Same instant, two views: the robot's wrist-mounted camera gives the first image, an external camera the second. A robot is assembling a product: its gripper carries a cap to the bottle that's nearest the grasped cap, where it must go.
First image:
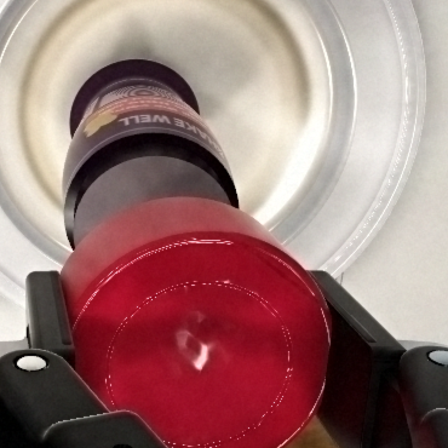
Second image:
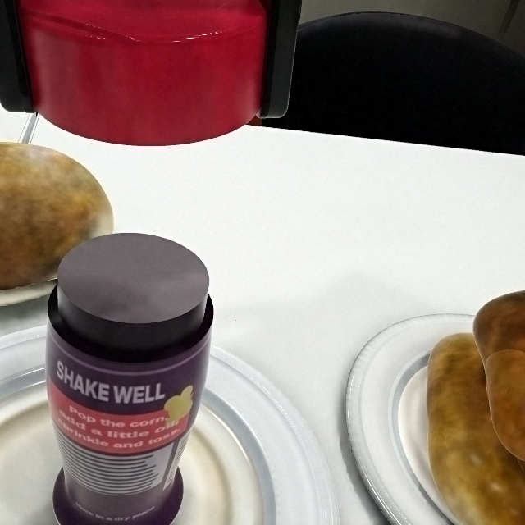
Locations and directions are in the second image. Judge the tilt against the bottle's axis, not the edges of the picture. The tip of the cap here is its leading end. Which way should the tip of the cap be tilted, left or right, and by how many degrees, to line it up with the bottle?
Left, 6 degrees
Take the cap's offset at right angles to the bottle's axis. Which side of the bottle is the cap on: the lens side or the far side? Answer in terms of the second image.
the lens side
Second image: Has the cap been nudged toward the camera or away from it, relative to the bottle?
Toward it
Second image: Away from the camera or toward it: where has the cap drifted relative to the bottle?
Toward it
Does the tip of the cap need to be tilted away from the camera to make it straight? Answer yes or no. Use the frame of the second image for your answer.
no
